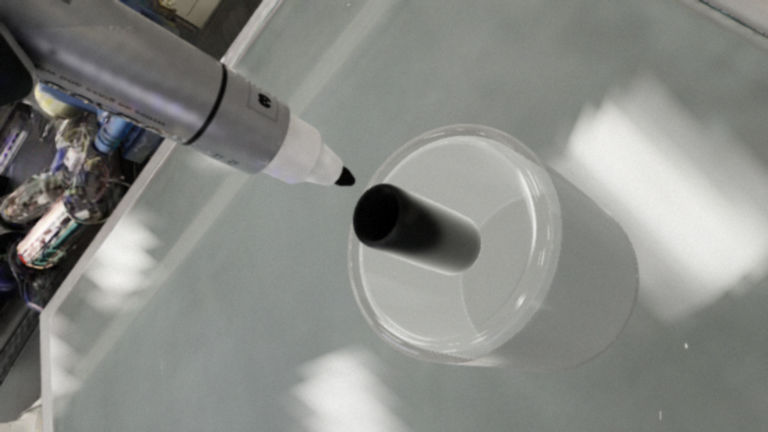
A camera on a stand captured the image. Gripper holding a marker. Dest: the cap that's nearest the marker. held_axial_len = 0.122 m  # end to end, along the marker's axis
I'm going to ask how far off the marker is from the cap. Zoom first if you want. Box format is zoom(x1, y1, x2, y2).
zoom(190, 100, 440, 350)
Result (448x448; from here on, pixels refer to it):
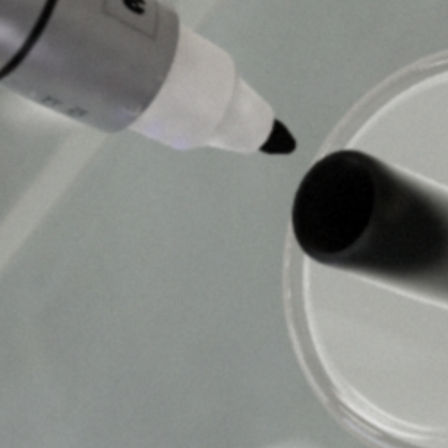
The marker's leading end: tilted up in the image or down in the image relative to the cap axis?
down
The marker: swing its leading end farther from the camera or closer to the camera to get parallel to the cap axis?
farther
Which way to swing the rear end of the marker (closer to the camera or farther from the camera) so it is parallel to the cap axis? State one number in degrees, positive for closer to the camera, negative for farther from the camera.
6
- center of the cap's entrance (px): x=334, y=204
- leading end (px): x=293, y=147
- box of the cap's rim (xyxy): [297, 157, 374, 253]
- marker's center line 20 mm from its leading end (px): x=164, y=81
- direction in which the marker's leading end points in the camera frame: [0.66, 0.32, 0.68]
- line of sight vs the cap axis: 42°
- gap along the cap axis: 12 mm
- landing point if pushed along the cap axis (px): x=350, y=173
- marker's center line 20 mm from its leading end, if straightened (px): x=169, y=92
